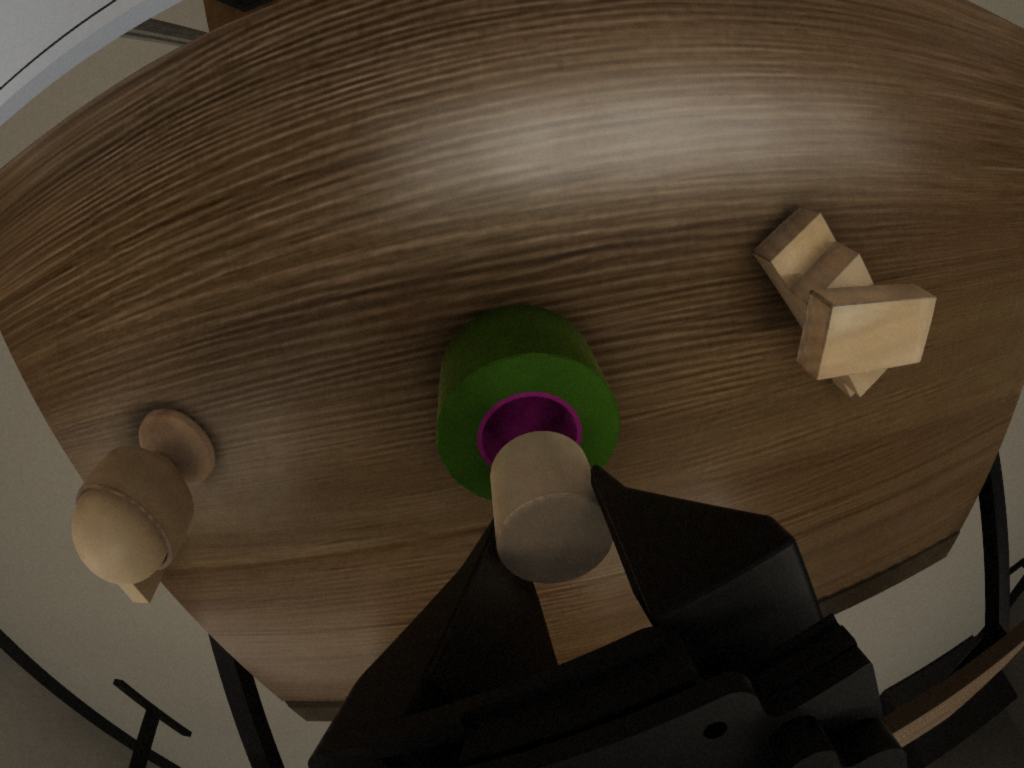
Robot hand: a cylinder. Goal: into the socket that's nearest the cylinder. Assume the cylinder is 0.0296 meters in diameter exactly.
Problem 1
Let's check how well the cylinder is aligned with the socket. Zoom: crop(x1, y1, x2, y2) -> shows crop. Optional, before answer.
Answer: crop(390, 350, 630, 590)
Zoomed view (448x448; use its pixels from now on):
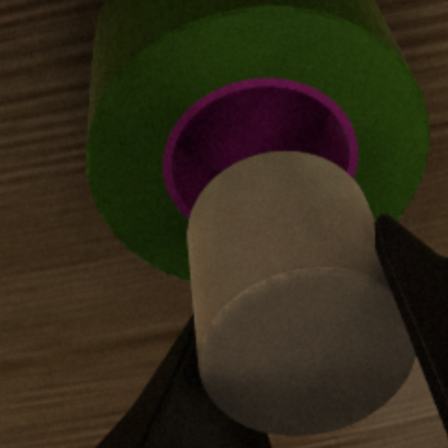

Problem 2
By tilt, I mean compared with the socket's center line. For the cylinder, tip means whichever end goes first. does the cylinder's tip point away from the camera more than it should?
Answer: yes

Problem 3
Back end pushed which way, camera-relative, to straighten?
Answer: Away from the camera.

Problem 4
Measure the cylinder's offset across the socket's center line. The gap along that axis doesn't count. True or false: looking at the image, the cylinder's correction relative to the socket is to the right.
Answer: False

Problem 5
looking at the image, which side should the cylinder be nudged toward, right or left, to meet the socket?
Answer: left

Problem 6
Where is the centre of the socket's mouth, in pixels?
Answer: (261, 164)

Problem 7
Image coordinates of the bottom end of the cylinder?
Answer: (279, 231)

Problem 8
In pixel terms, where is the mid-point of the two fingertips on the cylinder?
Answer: (314, 296)

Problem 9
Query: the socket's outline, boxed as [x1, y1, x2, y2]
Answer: [172, 87, 349, 234]

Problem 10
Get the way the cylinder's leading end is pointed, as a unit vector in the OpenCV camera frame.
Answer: [-0.08, -0.40, 0.91]

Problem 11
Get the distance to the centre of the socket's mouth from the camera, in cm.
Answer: 15.9 cm

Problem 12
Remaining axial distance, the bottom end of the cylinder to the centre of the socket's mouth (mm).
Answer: 17.4 mm

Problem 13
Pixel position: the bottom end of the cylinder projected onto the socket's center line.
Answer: (274, 229)

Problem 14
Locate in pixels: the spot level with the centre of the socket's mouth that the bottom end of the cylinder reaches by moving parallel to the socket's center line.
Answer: (265, 166)
